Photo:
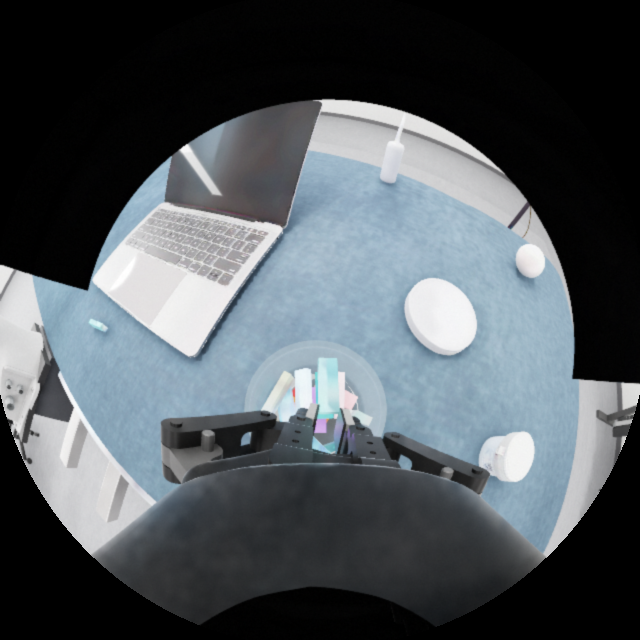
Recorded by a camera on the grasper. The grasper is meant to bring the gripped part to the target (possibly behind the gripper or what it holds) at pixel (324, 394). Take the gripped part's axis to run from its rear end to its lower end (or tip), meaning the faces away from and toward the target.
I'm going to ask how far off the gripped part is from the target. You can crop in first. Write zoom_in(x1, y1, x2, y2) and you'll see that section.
zoom_in(240, 320, 350, 430)
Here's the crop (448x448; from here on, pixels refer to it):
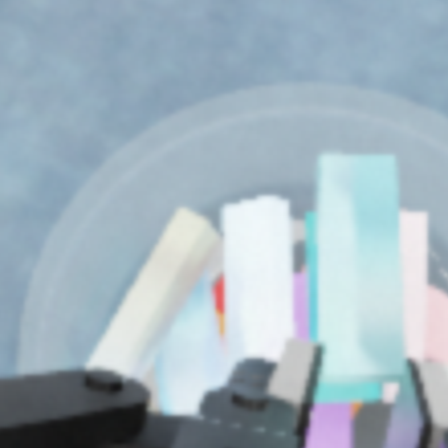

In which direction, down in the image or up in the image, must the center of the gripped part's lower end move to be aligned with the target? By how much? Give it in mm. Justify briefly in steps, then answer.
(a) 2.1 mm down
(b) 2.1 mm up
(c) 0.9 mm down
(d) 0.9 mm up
Lower end at x=356, y=272, target at x=342, y=304
Gap along the axis ≈ 29.1 mm
Pushed straight on, it lands at x=346, y=295
Its miss has a component of 9.5 px up in the image
Scale that way ≈ 4.55 px/mm
Offset = 9.5 / 4.55 = 2.1 mm
So: a

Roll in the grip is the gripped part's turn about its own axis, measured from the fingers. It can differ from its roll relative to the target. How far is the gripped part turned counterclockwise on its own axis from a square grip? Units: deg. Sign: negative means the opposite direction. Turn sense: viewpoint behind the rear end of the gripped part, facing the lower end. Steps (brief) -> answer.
Across its lower end, its midline runs from x=317, y=272 to x=395, y=272
Square in the fingers, that would run from x=317, y=265 to x=394, y=280
So it's rolled about 11° counterclockwise
So: 11

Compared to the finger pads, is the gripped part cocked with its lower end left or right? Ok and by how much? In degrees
2 degrees left

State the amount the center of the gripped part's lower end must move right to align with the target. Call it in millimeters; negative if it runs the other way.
-1.0

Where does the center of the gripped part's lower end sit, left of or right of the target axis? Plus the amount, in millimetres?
1.0 mm right

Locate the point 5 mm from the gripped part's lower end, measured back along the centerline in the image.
x=360, y=264

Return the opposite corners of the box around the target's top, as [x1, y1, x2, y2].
[304, 208, 382, 403]

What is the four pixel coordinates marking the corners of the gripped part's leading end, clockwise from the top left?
x=315, y=168, x=390, y=169, x=400, y=383, x=319, y=384

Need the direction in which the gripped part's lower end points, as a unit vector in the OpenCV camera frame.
[-0.10, 0.55, 0.83]

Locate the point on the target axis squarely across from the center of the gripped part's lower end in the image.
x=351, y=283
